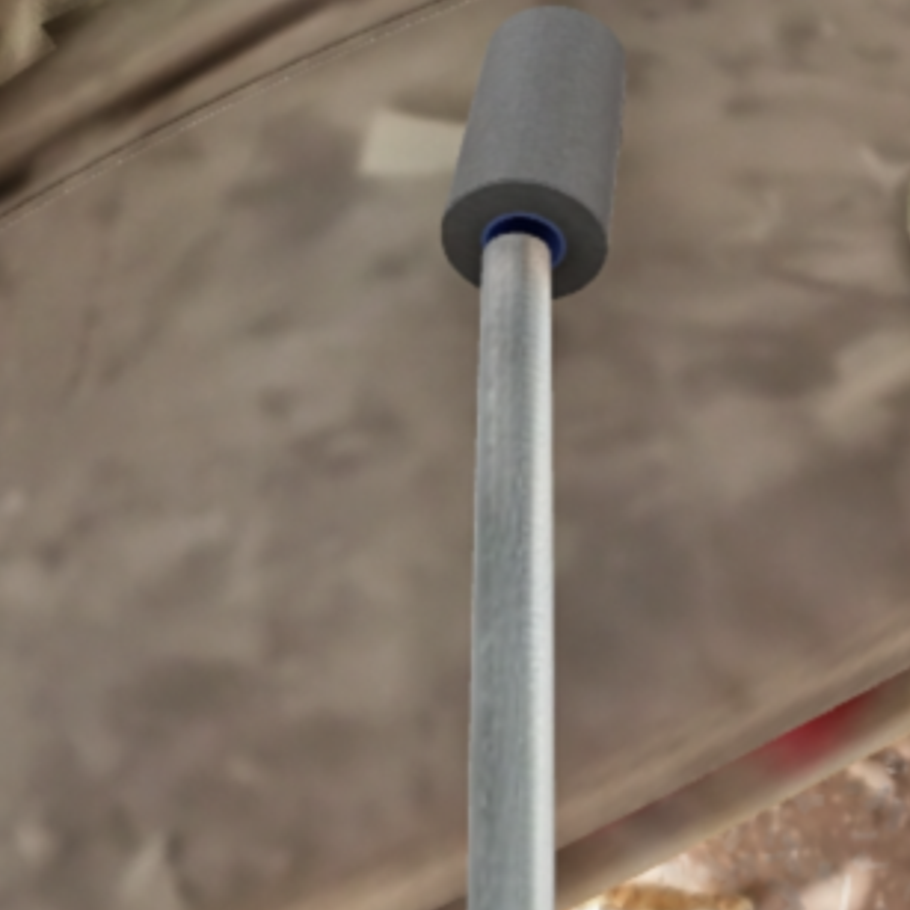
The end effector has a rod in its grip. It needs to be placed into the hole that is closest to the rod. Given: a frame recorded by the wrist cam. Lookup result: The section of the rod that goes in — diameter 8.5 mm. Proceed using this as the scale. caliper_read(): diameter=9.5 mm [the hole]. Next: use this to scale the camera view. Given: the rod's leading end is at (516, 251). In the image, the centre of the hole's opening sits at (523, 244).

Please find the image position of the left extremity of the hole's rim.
(485, 238)
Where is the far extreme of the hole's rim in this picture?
(518, 270)
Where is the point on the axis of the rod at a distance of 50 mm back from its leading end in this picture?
(511, 616)
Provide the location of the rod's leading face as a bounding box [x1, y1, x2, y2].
[482, 228, 550, 273]
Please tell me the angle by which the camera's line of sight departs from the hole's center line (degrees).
44°
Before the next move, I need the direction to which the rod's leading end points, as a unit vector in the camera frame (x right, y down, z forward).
[0.00, -0.93, 0.37]
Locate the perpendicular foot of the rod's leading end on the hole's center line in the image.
(522, 253)
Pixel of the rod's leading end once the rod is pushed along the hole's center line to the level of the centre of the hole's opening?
(518, 242)
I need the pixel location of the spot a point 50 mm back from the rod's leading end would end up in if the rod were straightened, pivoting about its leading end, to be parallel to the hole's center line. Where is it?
(457, 601)
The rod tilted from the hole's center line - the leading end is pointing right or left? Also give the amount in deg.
left, 6°
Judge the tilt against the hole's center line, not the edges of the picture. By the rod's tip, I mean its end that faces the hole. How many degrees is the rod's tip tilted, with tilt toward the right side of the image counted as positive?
-6°
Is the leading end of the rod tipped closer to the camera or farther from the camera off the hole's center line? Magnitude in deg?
closer, 2°
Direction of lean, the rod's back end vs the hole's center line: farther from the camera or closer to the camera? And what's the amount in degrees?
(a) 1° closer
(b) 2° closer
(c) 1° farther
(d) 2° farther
d
